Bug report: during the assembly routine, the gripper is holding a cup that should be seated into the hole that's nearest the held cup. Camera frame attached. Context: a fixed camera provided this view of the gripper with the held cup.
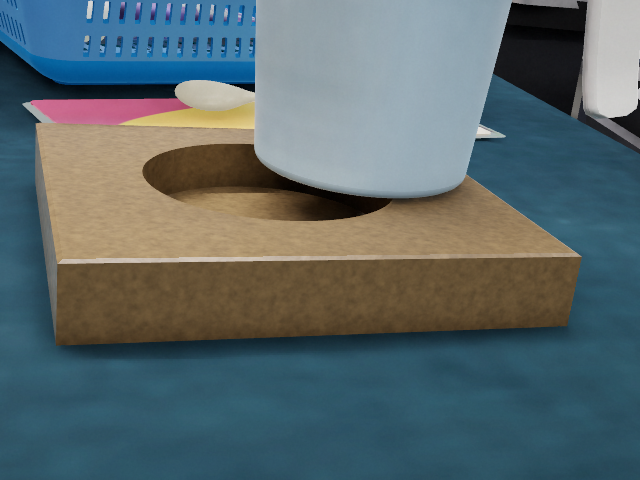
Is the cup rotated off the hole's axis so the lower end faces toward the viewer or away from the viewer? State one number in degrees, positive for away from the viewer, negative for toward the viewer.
1
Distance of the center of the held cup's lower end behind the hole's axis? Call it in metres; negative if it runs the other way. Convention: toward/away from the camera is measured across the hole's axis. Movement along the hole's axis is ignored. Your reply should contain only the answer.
0.0185
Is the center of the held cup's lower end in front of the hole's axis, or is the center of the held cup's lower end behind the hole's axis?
Behind
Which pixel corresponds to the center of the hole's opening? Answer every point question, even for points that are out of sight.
[269, 178]
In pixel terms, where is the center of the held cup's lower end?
[358, 165]
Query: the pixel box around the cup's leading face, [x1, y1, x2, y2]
[255, 136, 462, 200]
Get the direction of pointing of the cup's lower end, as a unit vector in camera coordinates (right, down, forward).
[-0.12, 0.93, 0.35]
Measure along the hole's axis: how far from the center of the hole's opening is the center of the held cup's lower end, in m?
0.0013 m
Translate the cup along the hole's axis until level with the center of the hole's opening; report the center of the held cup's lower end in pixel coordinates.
[358, 169]
